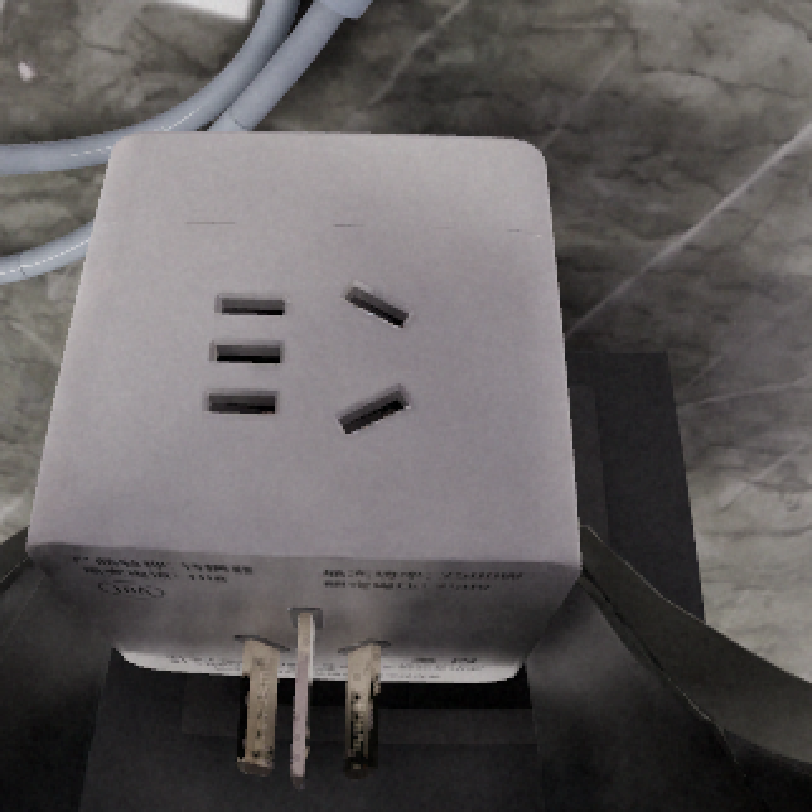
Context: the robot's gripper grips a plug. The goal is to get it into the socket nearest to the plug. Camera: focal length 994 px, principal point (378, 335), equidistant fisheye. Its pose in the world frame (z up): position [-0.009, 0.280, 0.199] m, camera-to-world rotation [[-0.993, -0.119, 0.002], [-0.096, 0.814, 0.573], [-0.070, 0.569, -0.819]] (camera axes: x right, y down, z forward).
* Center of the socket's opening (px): (406, 549)
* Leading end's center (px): (328, 509)
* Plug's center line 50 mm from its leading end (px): (314, 358)
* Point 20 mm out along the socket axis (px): (404, 497)
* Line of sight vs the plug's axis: 21°
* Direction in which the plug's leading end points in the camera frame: [-0.01, 0.52, 0.85]
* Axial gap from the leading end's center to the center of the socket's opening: 16 mm
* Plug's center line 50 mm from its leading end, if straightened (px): (296, 323)
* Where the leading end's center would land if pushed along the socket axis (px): (335, 550)

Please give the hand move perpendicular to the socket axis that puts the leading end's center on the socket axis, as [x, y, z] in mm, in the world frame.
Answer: [-12.5, -1.7, -0.8]

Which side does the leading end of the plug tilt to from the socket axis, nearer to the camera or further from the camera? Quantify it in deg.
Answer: Further, 6°

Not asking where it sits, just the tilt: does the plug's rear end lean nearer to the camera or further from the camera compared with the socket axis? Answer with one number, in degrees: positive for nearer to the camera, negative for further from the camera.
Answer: 6

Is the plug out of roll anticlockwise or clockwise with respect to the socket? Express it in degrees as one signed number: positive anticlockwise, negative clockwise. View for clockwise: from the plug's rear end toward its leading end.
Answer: 0

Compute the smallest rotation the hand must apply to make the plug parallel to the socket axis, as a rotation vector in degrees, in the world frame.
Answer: [6, 2, 3]

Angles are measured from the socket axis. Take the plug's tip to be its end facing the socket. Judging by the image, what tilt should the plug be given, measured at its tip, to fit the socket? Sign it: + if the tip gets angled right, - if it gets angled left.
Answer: 2°

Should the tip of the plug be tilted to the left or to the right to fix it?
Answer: The tip should be tilted to the right.
